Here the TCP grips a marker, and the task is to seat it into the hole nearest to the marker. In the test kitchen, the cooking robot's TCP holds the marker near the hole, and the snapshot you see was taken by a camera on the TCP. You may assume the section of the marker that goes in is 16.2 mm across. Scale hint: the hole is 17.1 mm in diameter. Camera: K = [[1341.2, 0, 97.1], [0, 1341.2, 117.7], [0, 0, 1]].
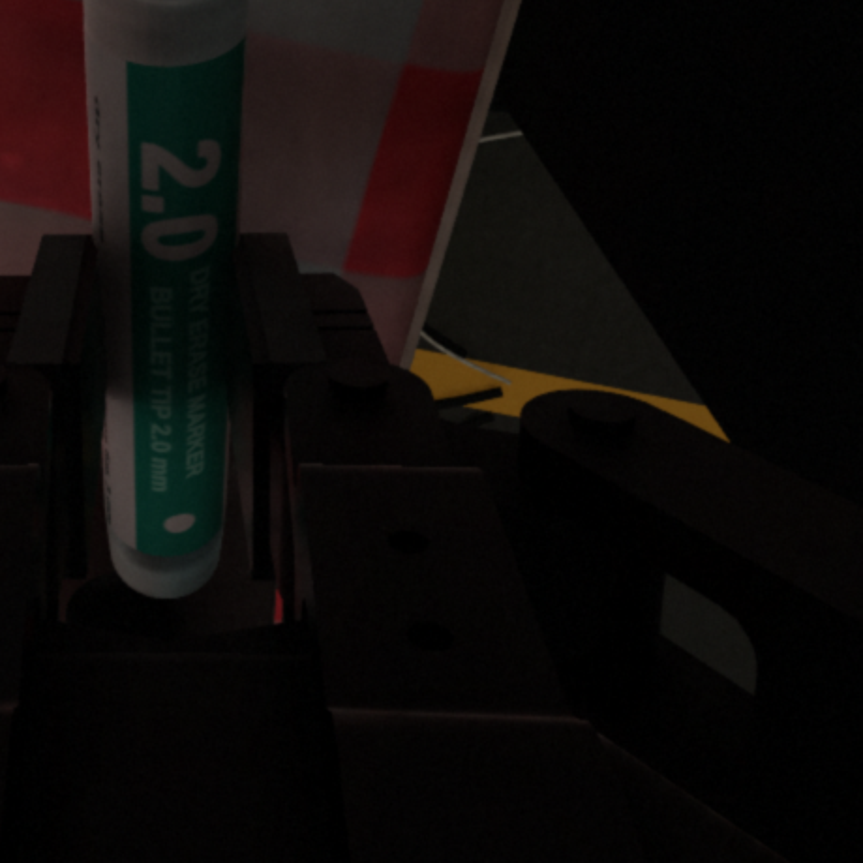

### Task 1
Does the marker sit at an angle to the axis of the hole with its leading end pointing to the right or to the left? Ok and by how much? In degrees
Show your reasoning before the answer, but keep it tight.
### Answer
Leading end at (164, 554)
50 mm back along its center line: (165, 309)
If it were straight, that would be at (169, 237)
The difference has a component of 4.4 px to the left
At about 8.2 px/mm, that's 4.4 / 8.2 = 0.5 mm
Its back end leans asin(0.5 / 50) = 1° that way, so its leading end points to the right
=> 1° right

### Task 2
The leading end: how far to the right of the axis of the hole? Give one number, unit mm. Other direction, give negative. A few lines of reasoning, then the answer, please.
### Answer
Leading end at (164, 554), hole at (126, 613)
Gap along the axis ≈ 6.9 mm
Pushed straight in, it lands at (164, 593)
Its miss has a component of 37.7 px to the right
Scale that way ≈ 7.08 px/mm
Offset = 37.7 / 7.08 = 5.3 mm
=> 5.3

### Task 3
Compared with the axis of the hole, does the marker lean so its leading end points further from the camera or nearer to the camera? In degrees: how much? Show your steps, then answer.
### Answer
If it were straight, the marker would be seen about 50° from end-on
It's seen about 33° from end-on
Its back end leans 50 - 33 = 17° nearer to the camera, so its leading end points further from the camera
=> 17° further

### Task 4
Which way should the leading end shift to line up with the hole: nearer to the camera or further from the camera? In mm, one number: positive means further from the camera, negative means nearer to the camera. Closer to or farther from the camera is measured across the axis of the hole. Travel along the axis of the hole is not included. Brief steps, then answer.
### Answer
Leading end at (164, 554), hole at (126, 613)
Gap along the axis ≈ 6.9 mm
Pushed straight in, it lands at (164, 593)
Its miss has a component of 21.3 px further from the camera
Scale that way ≈ 5.03 px/mm
Offset = 21.3 / 5.03 = 4.2 mm
=> -4.2

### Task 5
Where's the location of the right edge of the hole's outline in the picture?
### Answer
(187, 614)

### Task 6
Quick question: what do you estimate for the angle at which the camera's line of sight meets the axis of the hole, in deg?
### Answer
48

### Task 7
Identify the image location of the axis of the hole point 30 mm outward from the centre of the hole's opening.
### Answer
(126, 433)

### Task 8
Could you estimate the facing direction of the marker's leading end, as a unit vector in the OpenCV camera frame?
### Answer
[0.03, 0.78, 0.63]

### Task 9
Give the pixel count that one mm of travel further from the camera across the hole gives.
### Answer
5.1
